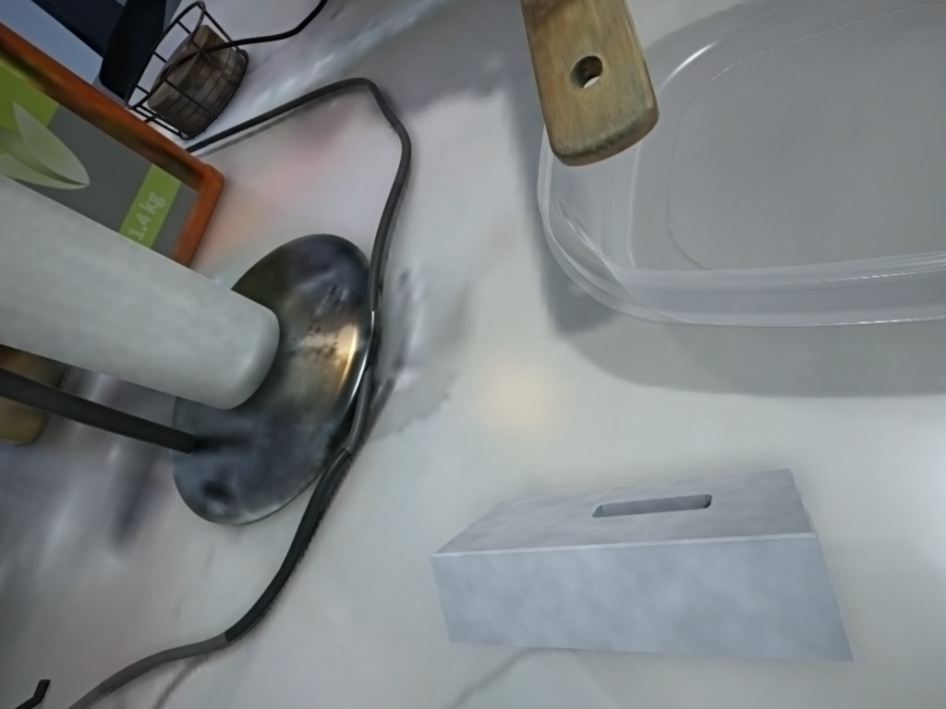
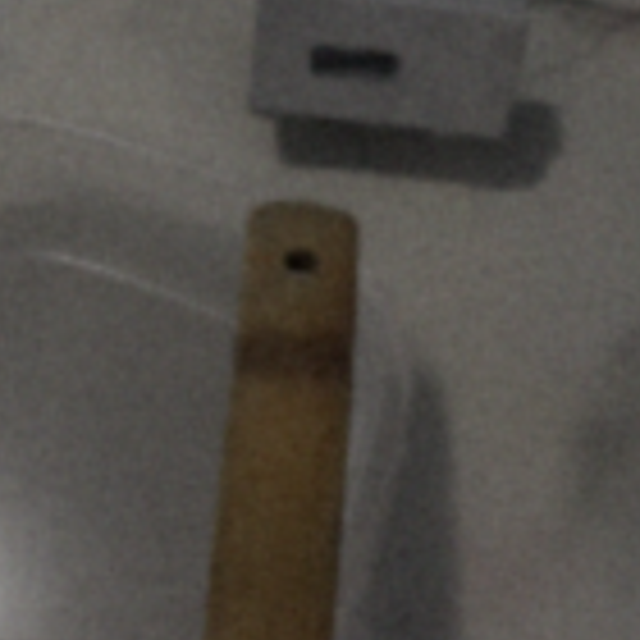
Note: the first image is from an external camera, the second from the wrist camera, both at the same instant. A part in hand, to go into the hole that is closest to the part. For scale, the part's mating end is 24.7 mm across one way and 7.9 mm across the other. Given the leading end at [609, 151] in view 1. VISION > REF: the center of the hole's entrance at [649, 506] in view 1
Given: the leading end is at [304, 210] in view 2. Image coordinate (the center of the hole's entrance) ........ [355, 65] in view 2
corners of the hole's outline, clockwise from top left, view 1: [599, 504], [712, 493], [710, 508], [589, 518]
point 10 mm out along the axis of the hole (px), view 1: [638, 464]
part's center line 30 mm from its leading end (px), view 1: [582, 46]
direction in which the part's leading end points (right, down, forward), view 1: [0.15, 0.96, -0.25]
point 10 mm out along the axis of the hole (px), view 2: [355, 80]
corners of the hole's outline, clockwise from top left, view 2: [312, 45], [401, 55], [397, 85], [308, 75]
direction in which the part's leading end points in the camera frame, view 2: [0.11, -0.64, 0.76]
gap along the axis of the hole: 82.1 mm
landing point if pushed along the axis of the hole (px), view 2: [315, 55]
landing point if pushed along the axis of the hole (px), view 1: [704, 503]
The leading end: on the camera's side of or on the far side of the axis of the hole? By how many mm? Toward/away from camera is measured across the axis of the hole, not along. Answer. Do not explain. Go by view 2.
camera's side, 2.7 mm
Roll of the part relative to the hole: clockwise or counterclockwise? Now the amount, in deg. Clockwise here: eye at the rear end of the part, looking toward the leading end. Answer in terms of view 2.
0°
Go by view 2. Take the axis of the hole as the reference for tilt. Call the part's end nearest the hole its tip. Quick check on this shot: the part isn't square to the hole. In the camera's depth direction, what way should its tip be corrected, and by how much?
Away from the camera, 12°
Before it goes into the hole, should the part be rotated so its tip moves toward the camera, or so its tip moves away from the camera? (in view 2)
It should be rotated so its tip moves away from the camera.
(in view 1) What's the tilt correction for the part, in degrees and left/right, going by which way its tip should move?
2° right
